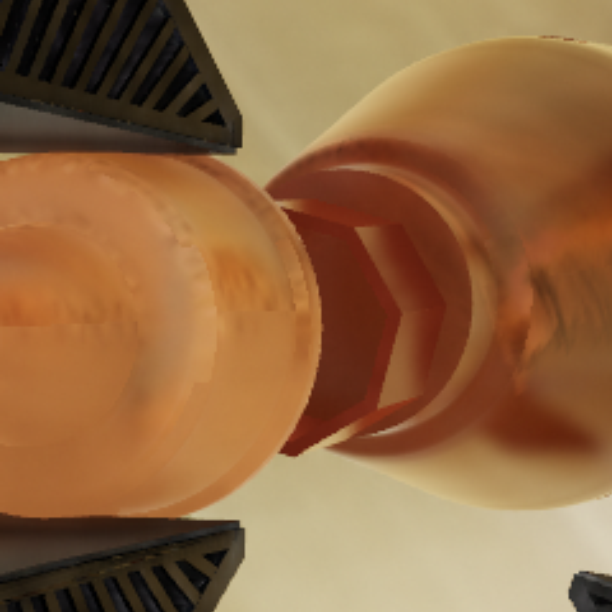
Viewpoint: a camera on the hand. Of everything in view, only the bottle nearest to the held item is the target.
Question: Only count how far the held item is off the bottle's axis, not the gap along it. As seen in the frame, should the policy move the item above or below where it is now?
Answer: Below

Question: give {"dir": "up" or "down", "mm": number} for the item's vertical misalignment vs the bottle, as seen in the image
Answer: {"dir": "up", "mm": 1.9}

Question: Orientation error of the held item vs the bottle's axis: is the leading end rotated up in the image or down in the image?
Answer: Down

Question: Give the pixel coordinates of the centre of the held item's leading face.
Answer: (143, 331)

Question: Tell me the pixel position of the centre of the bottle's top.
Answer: (277, 329)

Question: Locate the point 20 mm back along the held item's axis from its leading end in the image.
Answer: (20, 333)

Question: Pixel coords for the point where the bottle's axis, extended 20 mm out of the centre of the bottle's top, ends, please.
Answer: (190, 345)

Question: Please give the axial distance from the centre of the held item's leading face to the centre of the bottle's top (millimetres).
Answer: 28.9 mm

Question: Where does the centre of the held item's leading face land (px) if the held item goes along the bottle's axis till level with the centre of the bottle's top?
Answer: (275, 309)

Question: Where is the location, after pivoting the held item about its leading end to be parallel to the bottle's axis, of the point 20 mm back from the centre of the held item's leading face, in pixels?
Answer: (27, 351)

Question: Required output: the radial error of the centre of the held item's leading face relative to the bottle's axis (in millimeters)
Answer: 1.9 mm
